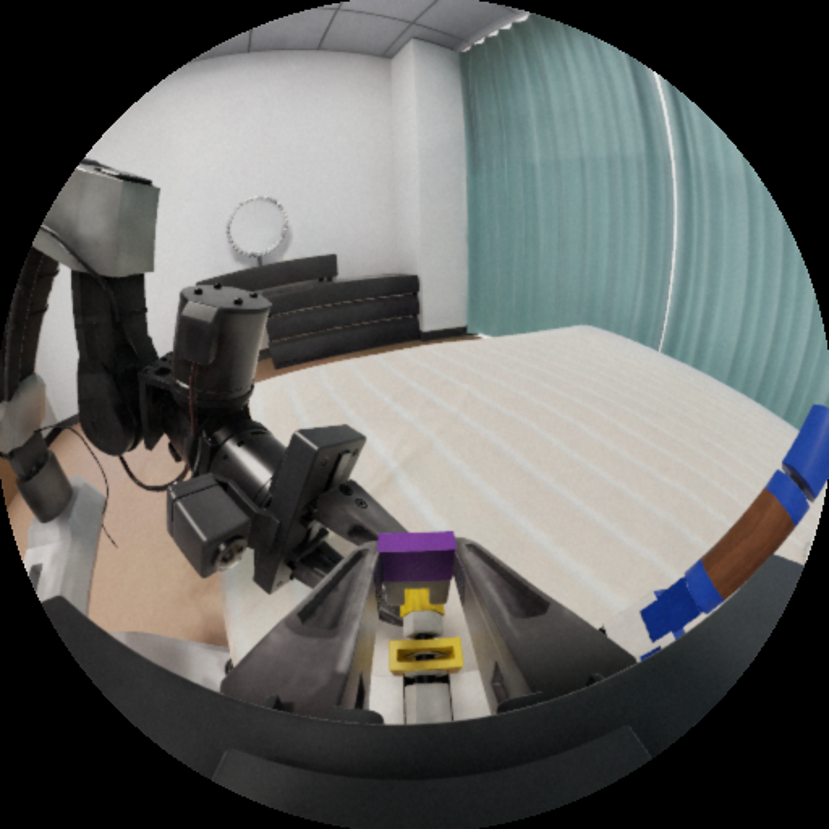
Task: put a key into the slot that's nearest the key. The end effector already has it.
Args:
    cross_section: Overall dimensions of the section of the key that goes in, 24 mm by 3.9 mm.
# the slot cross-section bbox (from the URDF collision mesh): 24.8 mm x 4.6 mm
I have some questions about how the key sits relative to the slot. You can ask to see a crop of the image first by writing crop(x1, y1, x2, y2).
crop(330, 500, 500, 670)
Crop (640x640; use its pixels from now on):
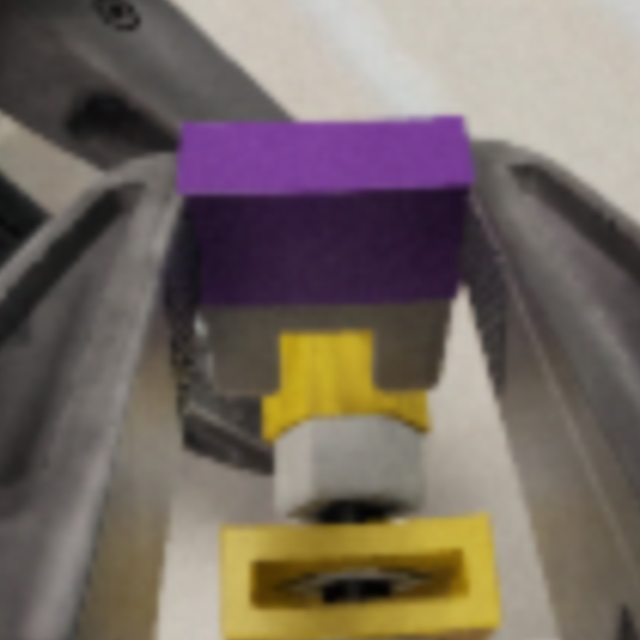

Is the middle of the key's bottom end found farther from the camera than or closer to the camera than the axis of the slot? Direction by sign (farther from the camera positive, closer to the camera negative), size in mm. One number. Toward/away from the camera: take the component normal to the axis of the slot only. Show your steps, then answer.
Lower end at [327, 390], slot at [359, 581]
Gap along the axis ≈ 20.0 mm
Pushed straight in, it lands at [329, 445]
Its miss has a component of 136.0 px farther from the camera
Scale that way ≈ 7.33 px/mm
Offset = 136.0 / 7.33 = 18.6 mm
=> 18.6

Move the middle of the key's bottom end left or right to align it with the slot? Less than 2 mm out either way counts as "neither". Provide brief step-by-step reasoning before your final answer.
Lower end at [327, 390], slot at [359, 581]
Gap along the axis ≈ 20.0 mm
Pushed straight in, it lands at [329, 445]
Its miss has a component of 30.2 px left
Scale that way ≈ 8.4 px/mm
Offset = 30.2 / 8.4 = 3.6 mm
=> Right

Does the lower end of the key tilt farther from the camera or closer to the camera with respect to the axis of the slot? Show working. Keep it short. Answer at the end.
If it were straight, the key would be seen about 22° from end-on
It's seen about 28° from end-on
Its tail end leans 28 - 22 = 6° farther from the camera, so its lower end points closer to the camera
=> Closer

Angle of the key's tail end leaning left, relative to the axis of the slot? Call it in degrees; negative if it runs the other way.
0

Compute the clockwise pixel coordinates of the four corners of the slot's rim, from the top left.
[251, 560], [463, 549], [468, 597], [252, 608]

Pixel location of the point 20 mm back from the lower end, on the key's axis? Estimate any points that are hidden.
[326, 298]

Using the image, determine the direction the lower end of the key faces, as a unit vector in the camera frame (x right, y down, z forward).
[0.01, 0.91, 0.42]

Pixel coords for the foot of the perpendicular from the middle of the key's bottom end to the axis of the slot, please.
[361, 544]
